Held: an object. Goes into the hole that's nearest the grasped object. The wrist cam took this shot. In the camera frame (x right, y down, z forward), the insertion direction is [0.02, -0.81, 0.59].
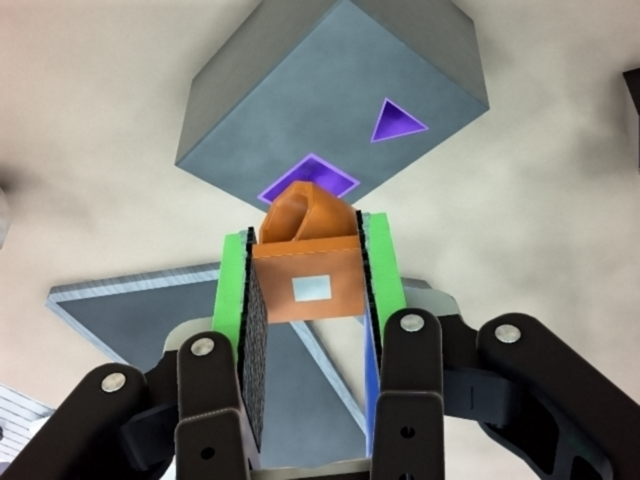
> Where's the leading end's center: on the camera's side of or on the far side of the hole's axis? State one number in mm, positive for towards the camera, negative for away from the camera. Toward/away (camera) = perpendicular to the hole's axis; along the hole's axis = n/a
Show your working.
Leading end at (306, 204), hole at (307, 190)
Gap along the axis ≈ 12.9 mm
Pushed straight in, it lands at (308, 172)
Its miss has a component of 17.8 px towards the camera
Scale that way ≈ 2.05 px/mm
Offset = 17.8 / 2.05 = 8.7 mm
Answer: 8.7
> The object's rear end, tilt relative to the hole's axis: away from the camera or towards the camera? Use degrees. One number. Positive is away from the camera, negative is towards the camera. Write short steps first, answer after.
If it were straight, the object would be seen about 51° from end-on
It's seen about 43° from end-on
Its rear end leans 51 - 43 = 8° towards the camera, so its leading end points away from the camera
Answer: -8
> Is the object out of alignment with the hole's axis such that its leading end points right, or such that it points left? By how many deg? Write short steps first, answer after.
Leading end at (306, 204)
30 mm back along its center line: (311, 278)
If it were straight, that would be at (302, 287)
The difference has a component of 8.1 px right
At about 3.63 px/mm, that's 8.1 / 3.63 = 2.2 mm
Its rear end leans asin(2.2 / 30) = 4° that way, so its leading end points left
Answer: 4 deg left
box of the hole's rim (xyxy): [261, 157, 355, 219]
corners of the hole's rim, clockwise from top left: (261, 196), (310, 157), (355, 183), (305, 219)
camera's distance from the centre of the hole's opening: 21.3 cm
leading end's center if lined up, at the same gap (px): (306, 221)
